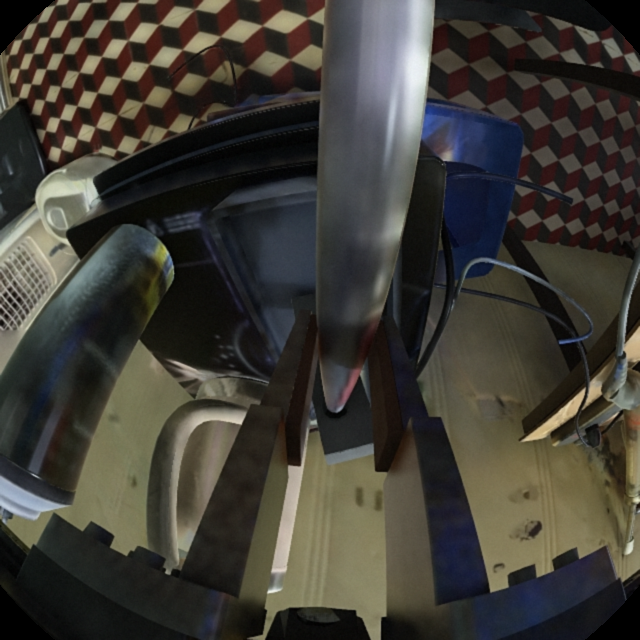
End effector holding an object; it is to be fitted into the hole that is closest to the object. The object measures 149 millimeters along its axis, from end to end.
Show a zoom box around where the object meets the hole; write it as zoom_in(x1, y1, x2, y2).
zoom_in(290, 350, 390, 450)
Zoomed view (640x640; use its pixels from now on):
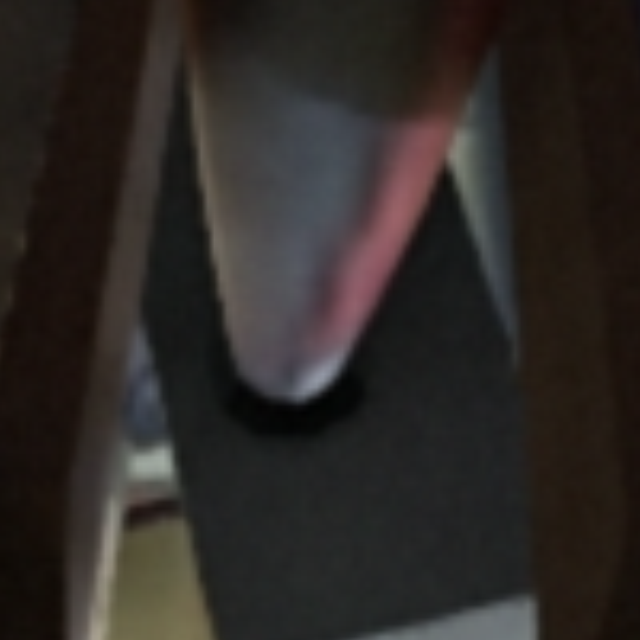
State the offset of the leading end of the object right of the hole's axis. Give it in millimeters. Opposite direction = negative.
0
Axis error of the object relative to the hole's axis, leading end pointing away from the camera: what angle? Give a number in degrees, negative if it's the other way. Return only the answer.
0
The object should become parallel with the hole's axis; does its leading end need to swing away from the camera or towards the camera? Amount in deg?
0°
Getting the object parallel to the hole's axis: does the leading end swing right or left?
right
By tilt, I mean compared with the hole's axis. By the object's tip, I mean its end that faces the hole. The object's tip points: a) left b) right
a
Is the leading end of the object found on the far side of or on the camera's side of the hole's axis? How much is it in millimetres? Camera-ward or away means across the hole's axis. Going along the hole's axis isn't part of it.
camera's side, 1 mm
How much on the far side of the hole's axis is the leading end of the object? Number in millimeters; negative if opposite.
-1
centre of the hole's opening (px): x=290, y=359
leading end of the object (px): x=287, y=348
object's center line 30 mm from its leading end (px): x=325, y=107
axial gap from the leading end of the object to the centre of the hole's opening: 3 mm
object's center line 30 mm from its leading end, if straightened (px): x=258, y=116
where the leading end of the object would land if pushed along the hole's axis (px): x=289, y=365
